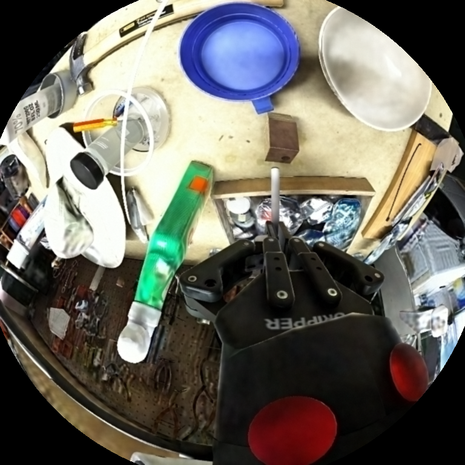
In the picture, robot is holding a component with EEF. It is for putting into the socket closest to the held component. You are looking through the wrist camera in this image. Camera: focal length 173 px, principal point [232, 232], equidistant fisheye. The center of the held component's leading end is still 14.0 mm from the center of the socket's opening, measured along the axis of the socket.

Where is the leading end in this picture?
[275, 168]

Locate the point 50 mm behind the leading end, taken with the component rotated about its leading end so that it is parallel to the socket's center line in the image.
[274, 218]

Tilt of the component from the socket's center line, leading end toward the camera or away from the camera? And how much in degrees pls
Toward, 2°

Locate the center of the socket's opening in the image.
[285, 158]

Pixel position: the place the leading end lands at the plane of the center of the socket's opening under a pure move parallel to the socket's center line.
[274, 155]

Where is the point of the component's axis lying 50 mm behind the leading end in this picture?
[275, 218]

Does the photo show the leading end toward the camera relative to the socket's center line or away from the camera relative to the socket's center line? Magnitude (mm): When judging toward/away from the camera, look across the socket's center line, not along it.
Hard to tell from this view: somewhere between 13.0 mm toward and 2.0 mm toward. A closer look or another angle would help.

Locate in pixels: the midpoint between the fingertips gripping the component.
[273, 229]
